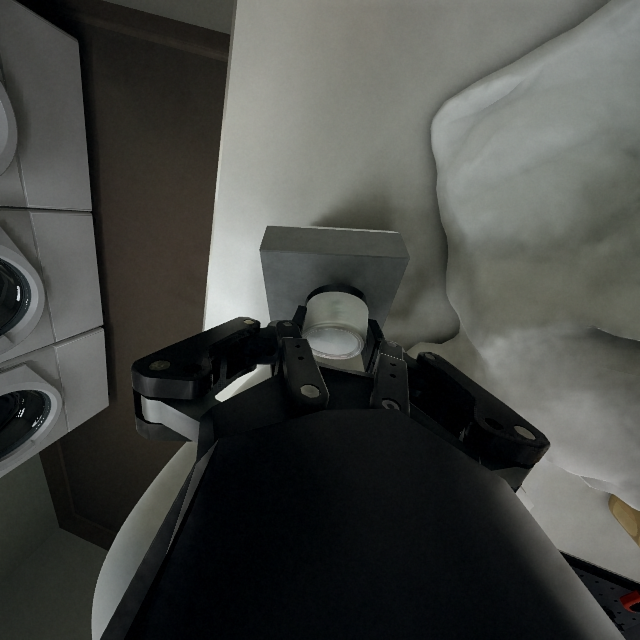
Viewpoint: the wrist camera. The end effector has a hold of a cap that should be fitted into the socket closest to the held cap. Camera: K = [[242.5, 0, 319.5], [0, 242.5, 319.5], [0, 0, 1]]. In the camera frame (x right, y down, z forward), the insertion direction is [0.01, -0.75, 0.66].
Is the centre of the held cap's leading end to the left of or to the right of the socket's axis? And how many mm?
Right, 0.6 mm
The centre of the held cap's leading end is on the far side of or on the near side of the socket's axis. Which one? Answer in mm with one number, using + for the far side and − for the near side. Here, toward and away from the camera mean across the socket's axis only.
0.5
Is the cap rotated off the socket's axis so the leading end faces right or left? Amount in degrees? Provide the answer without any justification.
Right, 7 degrees
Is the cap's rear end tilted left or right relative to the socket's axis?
Left
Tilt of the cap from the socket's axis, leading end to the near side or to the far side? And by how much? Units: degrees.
Near side, 4 degrees
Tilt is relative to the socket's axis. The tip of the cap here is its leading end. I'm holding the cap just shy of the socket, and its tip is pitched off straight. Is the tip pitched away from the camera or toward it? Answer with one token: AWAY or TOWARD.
TOWARD
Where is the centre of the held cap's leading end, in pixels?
(336, 312)
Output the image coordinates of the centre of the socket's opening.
(335, 307)
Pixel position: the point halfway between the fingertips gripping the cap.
(333, 324)
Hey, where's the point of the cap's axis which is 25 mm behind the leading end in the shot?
(333, 342)
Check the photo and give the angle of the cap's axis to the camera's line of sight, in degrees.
51 degrees
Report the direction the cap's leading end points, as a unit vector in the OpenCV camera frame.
[0.13, -0.79, 0.59]
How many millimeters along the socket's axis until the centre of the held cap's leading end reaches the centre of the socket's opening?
4.4 mm
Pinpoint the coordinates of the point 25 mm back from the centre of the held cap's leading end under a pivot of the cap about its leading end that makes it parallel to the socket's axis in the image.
(338, 341)
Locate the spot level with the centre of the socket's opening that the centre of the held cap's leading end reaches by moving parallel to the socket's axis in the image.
(336, 308)
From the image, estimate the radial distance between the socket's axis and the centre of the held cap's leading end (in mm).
0.8 mm
